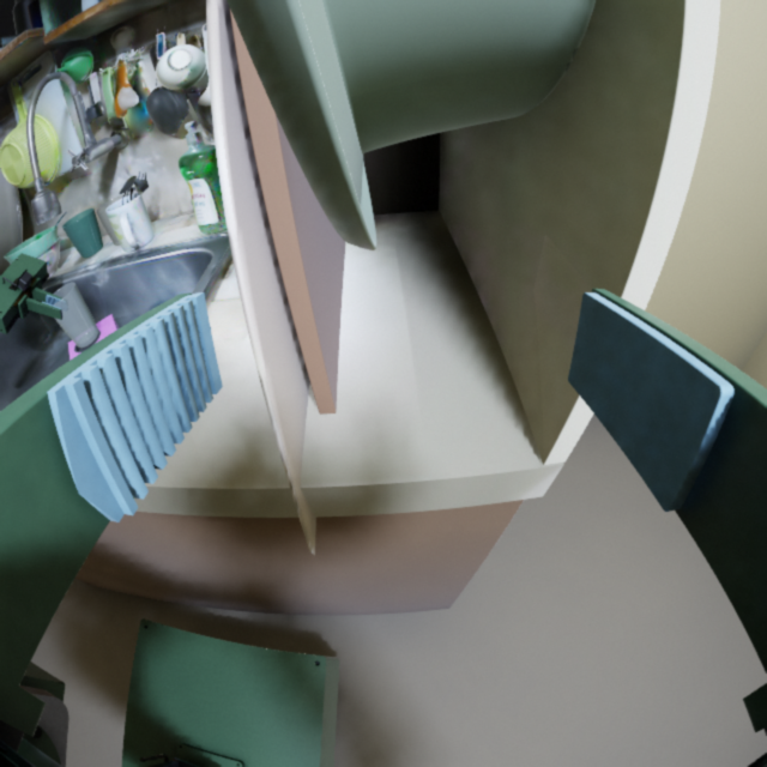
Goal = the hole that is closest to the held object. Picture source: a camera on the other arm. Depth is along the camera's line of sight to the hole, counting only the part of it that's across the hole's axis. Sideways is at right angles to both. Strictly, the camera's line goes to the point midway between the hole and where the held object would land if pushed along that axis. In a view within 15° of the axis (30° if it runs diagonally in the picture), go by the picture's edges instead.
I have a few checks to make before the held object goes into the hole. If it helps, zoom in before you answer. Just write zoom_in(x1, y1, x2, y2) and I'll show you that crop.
zoom_in(40, 250, 160, 370)
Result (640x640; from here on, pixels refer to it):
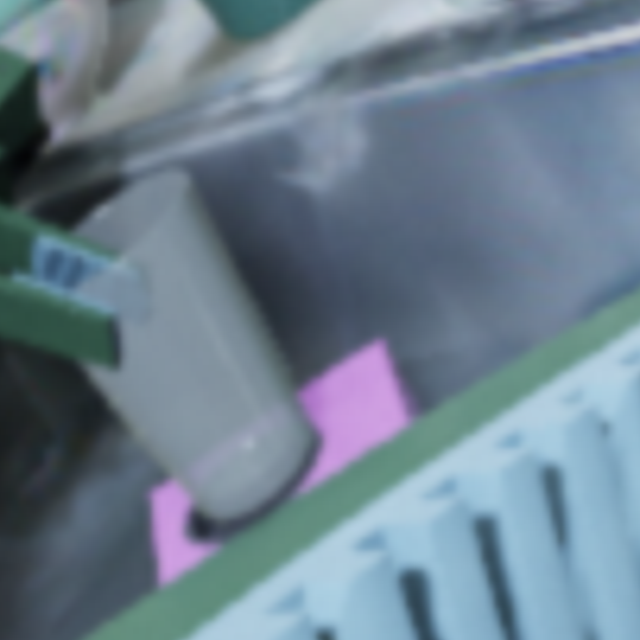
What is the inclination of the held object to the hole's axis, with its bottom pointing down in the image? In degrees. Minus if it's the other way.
-2
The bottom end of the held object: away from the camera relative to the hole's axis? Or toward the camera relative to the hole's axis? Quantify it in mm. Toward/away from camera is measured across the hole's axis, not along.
Hard to tell from this view: probably between 14 mm toward and 10 mm away. I'd look again from closer, or from another side.
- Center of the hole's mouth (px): (252, 483)
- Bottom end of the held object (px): (260, 470)
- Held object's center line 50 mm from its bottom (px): (192, 367)
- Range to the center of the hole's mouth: 81.9 cm
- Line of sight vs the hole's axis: 65 deg
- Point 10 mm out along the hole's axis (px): (239, 462)
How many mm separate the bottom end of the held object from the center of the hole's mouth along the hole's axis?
Hard to tell at this size: roughly 0 to 20 mm. A closer look would settle it.
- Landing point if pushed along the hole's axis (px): (264, 477)
